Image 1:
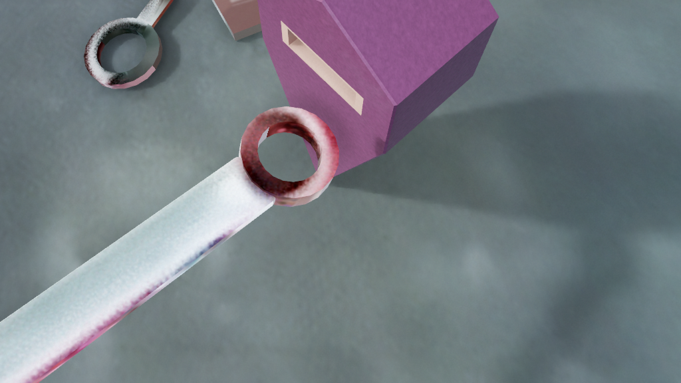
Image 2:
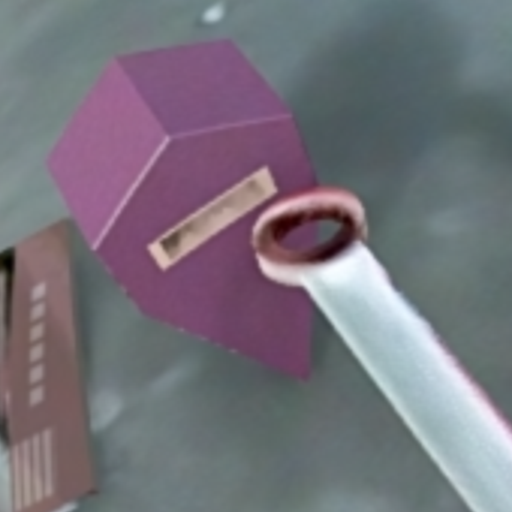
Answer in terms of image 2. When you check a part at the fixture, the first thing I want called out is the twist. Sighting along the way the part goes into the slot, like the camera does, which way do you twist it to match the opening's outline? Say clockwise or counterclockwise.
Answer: counterclockwise
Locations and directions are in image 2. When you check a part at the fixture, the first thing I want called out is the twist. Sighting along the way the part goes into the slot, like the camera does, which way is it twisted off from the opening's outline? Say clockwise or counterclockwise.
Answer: clockwise
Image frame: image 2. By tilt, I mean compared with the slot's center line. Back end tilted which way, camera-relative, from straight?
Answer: Toward the camera.
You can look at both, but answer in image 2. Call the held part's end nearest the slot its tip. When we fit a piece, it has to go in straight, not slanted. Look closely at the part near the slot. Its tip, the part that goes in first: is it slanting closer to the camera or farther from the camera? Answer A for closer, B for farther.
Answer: B
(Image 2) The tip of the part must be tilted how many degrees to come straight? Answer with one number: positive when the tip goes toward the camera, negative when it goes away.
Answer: +9.1°
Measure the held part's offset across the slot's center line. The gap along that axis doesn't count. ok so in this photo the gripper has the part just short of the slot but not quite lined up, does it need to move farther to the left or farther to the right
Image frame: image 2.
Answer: farther to the left
